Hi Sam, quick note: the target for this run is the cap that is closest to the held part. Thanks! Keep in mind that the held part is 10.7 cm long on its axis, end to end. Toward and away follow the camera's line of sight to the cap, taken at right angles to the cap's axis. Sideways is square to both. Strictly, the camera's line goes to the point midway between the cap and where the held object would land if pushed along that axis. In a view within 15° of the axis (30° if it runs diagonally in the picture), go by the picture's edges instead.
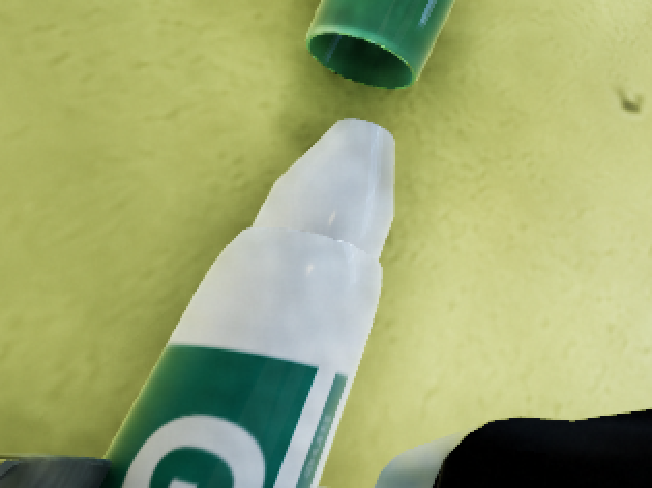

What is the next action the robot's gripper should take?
Tilt the held part's rear end 10 degrees further from the camera, pivoting on its leading end. Move the held part 4.1 mm to the left. Then push it straight in.

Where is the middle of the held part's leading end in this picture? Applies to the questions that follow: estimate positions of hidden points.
(365, 135)

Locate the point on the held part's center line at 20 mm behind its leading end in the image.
(298, 287)

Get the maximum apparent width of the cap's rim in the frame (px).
110

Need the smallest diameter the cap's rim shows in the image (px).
42

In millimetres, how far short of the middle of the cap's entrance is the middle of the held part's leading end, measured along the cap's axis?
10.0 mm

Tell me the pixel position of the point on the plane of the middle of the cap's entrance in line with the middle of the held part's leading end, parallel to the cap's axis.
(390, 72)

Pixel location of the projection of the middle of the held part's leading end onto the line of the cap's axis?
(333, 125)

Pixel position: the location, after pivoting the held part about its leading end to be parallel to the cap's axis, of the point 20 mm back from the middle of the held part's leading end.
(300, 291)
